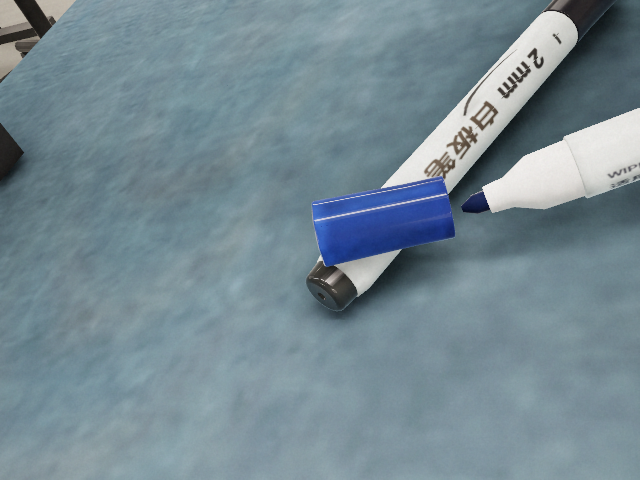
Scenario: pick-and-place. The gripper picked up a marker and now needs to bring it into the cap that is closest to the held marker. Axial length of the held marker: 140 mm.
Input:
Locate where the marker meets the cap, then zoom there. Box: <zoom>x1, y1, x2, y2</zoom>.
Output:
<zoom>430, 110, 620, 300</zoom>
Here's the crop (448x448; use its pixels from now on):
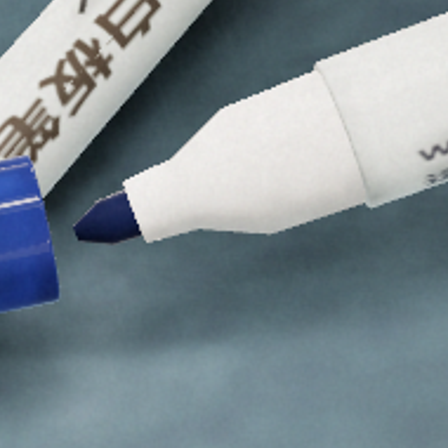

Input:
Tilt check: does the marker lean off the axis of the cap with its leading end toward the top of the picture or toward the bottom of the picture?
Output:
down

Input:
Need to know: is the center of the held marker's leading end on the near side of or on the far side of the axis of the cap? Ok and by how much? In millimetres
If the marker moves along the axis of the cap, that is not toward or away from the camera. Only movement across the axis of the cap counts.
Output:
Can't tell exactly from this view: somewhere between 8.0 mm to the near side and 7.0 mm to the far side. I'd look again from closer, or from another side.

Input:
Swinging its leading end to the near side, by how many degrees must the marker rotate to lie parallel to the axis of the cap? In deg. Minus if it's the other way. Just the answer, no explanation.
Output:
9

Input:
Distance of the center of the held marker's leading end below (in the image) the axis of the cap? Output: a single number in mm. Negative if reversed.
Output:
1.2

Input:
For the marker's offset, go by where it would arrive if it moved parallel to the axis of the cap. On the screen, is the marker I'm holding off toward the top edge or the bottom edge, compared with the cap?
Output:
bottom
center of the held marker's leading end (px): (76, 233)
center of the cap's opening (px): (43, 227)
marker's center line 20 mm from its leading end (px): (277, 159)
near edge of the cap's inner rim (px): (48, 226)
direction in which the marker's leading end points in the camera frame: [-0.90, 0.34, 0.27]
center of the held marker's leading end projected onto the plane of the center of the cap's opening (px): (45, 240)
